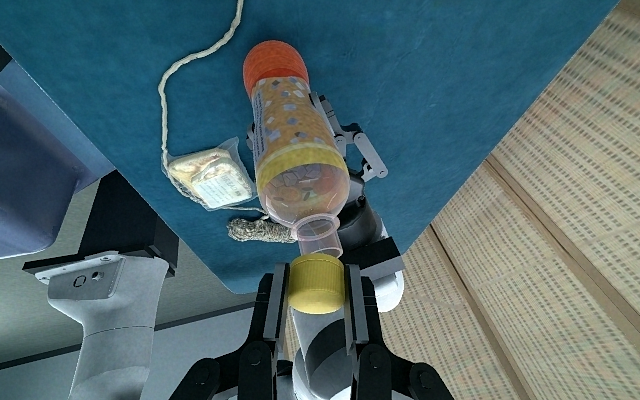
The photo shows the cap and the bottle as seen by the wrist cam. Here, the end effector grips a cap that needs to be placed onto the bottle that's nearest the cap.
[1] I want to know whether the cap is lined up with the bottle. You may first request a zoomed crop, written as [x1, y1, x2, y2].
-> [260, 220, 360, 320]
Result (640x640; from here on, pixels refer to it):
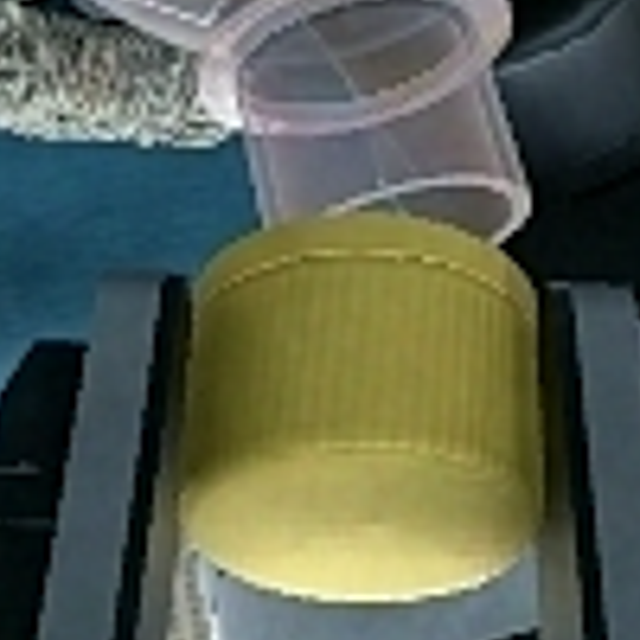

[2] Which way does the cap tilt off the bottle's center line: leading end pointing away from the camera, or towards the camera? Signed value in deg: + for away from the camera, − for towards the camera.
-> 14

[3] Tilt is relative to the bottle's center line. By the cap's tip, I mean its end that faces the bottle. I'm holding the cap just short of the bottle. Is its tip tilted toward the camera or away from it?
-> Away from the camera.

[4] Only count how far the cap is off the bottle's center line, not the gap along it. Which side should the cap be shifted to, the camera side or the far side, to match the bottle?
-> The far side, 3.3 mm.

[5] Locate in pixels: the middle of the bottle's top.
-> x=403, y=238

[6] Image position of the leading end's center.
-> x=365, y=309

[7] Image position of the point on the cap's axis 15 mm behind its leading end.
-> x=360, y=471

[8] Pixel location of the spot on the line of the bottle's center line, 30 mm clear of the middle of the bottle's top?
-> x=494, y=570

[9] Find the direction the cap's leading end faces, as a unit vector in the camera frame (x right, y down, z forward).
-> [0.02, -0.69, 0.72]

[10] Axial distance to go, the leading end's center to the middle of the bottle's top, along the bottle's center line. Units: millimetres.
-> 6.7 mm

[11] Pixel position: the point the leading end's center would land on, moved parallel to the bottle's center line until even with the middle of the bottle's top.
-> x=347, y=240
